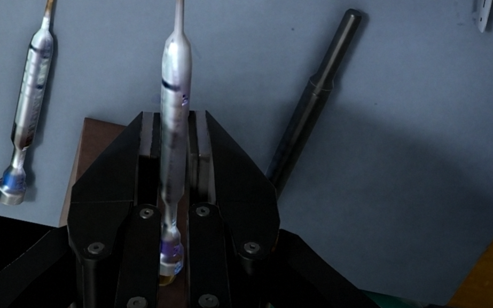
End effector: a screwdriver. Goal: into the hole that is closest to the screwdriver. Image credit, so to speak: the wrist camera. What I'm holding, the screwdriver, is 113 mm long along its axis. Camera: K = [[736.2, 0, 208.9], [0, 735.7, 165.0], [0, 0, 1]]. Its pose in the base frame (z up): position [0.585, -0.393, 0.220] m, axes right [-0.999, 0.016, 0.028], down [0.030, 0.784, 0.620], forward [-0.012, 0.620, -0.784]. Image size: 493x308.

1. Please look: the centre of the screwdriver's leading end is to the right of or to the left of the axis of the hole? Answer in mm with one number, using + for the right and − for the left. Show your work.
Leading end at (167, 263), hole at (155, 269)
Gap along the axis ≈ 3.7 mm
Pushed straight in, it lands at (164, 270)
Its miss has a component of 8.8 px to the right
Scale that way ≈ 3.02 px/mm
Offset = 8.8 / 3.02 = 2.9 mm
So: +2.9
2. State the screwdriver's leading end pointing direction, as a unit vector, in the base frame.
[0.08, 0.99, -0.10]
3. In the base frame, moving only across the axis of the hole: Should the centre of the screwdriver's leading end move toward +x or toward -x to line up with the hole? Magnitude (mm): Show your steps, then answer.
Move to the right ≈ -2.9 mm, along [-0.92, 0.30, 0.24]
Move further from the camera ≈ -0.8 mm, along [-0.23, 0.07, -0.97]
x: -2.9 × -0.92 + -0.8 × -0.23 = 2.9 mm
So: +x, 2.9 mm
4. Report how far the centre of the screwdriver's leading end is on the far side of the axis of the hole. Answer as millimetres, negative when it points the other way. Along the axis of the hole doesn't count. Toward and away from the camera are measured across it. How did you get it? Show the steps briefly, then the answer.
Leading end at (167, 263), hole at (155, 269)
Gap along the axis ≈ 3.7 mm
Pushed straight in, it lands at (164, 270)
Its miss has a component of 1.8 px further from the camera
Scale that way ≈ 2.15 px/mm
Offset = 1.8 / 2.15 = 0.8 mm
So: +0.8
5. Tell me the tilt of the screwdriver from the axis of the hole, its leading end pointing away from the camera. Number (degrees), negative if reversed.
+9
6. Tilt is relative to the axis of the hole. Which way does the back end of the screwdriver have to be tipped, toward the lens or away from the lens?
Away from the lens
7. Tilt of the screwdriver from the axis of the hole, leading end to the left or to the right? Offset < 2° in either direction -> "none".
Right
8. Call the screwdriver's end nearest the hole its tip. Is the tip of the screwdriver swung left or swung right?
It's swung right.
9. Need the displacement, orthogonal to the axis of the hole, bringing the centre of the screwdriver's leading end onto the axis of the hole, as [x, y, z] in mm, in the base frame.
[2.9, -0.9, 0.1]
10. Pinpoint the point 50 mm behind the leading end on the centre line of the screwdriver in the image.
(172, 152)
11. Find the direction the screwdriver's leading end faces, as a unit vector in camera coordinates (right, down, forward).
[-0.07, 0.72, 0.69]
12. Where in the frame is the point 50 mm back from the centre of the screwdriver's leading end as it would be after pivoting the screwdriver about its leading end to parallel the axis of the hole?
(212, 146)
